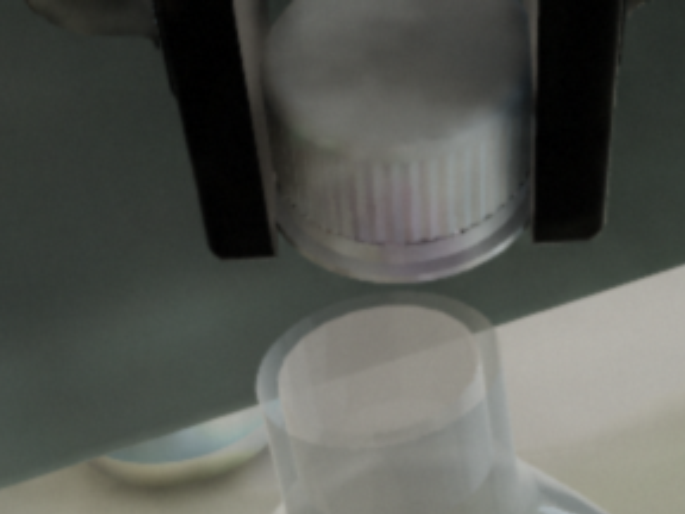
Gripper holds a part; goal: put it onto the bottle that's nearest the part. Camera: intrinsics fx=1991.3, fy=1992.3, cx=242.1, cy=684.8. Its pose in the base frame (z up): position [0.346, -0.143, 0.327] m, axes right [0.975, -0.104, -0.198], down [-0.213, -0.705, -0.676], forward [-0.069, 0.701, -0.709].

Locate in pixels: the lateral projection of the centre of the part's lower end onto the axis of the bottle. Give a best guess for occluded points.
[339, 166]

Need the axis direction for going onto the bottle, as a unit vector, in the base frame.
[0.00, 0.00, -1.00]

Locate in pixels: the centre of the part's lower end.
[405, 179]

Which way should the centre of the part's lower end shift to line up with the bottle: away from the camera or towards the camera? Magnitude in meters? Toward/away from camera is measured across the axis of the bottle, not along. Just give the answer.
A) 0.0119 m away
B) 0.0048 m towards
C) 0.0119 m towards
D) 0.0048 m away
D

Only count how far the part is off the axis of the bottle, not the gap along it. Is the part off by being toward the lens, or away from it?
Toward the lens, 4.8 mm.

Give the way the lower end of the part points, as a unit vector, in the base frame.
[-0.06, 0.23, -0.97]

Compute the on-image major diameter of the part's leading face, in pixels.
283

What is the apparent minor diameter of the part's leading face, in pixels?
205

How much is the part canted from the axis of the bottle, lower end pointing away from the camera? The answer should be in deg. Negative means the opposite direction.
13

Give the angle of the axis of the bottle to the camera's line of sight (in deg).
53

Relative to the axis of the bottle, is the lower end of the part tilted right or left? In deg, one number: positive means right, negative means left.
-4

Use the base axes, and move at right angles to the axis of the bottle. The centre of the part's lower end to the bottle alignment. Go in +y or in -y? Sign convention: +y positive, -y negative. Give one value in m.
0.0051

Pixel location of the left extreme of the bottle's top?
[276, 386]

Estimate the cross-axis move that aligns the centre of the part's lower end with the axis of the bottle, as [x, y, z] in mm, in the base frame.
[-5.8, 5.1, 0.0]

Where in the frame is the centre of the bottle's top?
[377, 367]

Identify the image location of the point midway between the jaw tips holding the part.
[406, 185]

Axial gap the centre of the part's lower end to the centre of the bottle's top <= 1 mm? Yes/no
no

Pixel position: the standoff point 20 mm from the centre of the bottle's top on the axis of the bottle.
[348, 210]

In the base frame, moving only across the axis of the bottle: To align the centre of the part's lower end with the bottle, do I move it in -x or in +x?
-x

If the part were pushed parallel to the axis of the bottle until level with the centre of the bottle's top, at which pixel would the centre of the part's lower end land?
[438, 383]
